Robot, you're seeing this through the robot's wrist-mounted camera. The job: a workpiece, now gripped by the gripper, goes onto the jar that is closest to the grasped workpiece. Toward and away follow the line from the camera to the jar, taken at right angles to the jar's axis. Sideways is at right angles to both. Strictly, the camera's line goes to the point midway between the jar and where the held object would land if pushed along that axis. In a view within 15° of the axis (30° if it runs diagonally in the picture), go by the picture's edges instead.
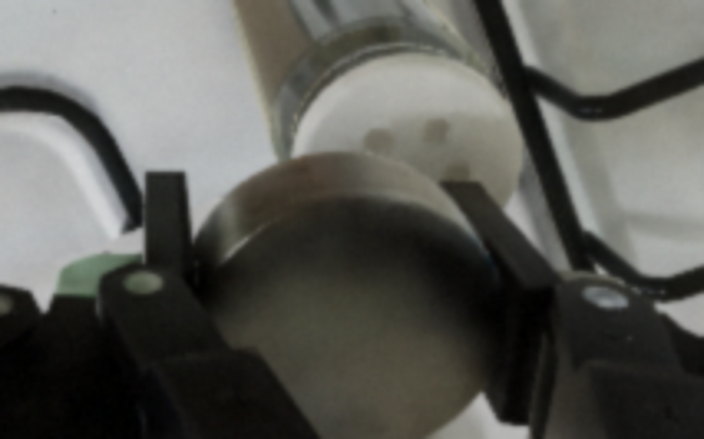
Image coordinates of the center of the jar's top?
(410, 170)
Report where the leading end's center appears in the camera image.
(329, 279)
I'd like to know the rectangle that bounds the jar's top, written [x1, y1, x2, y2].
[297, 65, 524, 266]
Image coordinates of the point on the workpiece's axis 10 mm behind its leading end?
(343, 319)
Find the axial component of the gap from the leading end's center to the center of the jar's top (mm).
25.1 mm
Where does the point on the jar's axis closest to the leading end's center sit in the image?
(456, 251)
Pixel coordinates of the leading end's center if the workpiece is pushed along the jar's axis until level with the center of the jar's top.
(300, 195)
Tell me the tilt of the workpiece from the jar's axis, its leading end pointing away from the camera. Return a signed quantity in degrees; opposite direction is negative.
1
